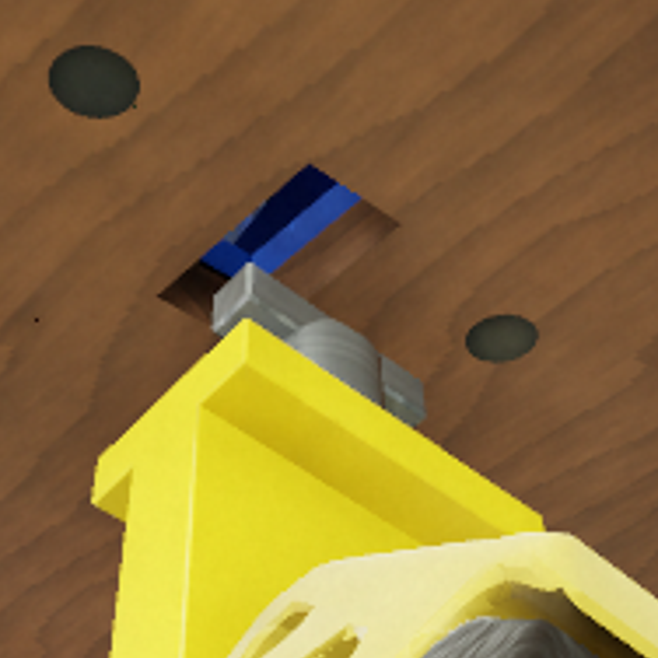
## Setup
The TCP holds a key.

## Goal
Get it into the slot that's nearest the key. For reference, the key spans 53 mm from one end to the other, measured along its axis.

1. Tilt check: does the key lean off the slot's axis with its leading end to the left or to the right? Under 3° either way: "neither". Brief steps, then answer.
Leading end at [321, 340]
10 mm back along its center line: [324, 435]
If it were straight, that would be at [326, 456]
The difference has a component of 1.6 px to the left
At about 15.64 px/mm, that's 1.6 / 15.64 = 0.1 mm
Its tail end leans asin(0.1 / 10) = 1° that way, so its leading end points to the right
=> neither

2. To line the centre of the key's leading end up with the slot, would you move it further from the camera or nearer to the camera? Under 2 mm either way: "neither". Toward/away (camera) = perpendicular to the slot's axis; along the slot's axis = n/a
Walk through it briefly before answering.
Leading end at [321, 340], slot at [276, 260]
Gap along the axis ≈ 11.7 mm
Pushed straight in, it lands at [315, 220]
Its miss has a component of 39.1 px nearer to the camera
Scale that way ≈ 9.55 px/mm
Offset = 39.1 / 9.55 = 4.1 mm
=> further

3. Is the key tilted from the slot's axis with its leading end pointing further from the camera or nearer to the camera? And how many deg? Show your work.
If it were straight, the key would be seen about 49° from end-on
It's seen about 37° from end-on
Its tail end leans 49 - 37 = 12° nearer to the camera, so its leading end points further from the camera
=> 12° further

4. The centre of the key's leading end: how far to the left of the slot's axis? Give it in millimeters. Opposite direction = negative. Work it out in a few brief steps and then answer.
Leading end at [321, 340], slot at [276, 260]
Gap along the axis ≈ 11.7 mm
Pushed straight in, it lands at [315, 220]
Its miss has a component of 41.1 px to the right
Scale that way ≈ 13.34 px/mm
Offset = 41.1 / 13.34 = 3.1 mm
=> -3.1
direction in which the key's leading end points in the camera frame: [-0.04, -0.66, 0.75]
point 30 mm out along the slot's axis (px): [282, 602]
